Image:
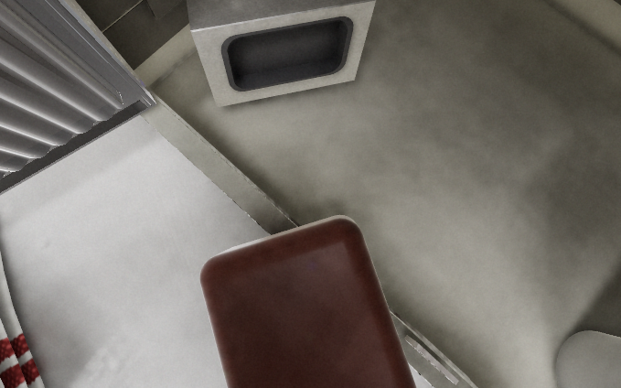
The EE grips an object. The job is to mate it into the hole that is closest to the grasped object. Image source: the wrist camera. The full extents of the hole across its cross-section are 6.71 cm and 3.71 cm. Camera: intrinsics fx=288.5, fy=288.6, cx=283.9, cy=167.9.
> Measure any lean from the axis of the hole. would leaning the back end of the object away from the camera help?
no
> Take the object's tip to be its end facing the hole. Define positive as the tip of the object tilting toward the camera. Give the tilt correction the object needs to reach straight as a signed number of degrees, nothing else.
-18
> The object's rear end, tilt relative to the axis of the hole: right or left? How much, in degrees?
2 degrees right
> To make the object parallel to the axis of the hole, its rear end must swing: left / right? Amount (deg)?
2 degrees left
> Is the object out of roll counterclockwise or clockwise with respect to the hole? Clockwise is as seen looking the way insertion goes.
counterclockwise
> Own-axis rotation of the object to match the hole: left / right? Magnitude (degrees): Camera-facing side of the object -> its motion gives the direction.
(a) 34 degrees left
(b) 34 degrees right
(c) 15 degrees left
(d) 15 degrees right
d
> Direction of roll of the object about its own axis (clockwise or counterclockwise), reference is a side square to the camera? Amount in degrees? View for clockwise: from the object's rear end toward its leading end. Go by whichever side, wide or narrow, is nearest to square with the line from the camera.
13 degrees counterclockwise
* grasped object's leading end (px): [277, 234]
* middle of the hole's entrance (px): [288, 57]
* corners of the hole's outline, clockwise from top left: [224, 39], [350, 17], [339, 71], [236, 91]
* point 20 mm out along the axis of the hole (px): [297, 82]
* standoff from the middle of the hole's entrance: 97.9 mm
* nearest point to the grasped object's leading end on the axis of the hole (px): [344, 217]
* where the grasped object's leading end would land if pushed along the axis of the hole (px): [239, 68]
